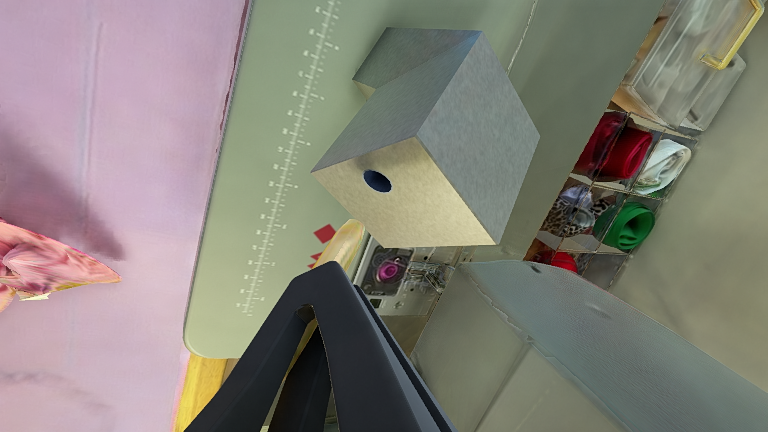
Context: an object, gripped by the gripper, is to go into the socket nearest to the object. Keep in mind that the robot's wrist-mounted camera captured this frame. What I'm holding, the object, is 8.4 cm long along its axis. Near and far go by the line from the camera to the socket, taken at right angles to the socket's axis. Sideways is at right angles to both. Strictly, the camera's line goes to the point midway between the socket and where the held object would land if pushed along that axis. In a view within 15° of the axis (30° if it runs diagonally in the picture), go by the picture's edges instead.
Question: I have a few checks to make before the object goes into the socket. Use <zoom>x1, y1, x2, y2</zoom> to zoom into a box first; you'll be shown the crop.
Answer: <zoom>300, 140, 430, 270</zoom>
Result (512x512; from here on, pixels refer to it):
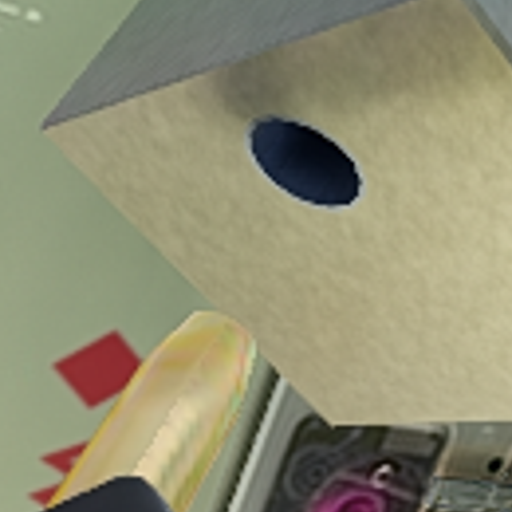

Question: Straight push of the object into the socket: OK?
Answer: Not yet. Swing the object's rear end 3 deg away from the camera, pivoting on its leading end. Move the object 2.0 mm left and 4.3 mm towards the camera. Then push it straight in.

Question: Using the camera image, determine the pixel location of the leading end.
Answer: (227, 327)

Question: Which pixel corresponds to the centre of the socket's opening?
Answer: (304, 164)

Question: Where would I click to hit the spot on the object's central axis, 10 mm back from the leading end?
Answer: (169, 422)

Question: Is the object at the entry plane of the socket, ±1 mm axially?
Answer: No

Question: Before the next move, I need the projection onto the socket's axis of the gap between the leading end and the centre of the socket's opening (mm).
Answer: 14.6

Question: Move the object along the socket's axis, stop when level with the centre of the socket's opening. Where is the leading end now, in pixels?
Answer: (309, 200)

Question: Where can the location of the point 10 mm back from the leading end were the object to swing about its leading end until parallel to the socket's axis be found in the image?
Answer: (165, 423)
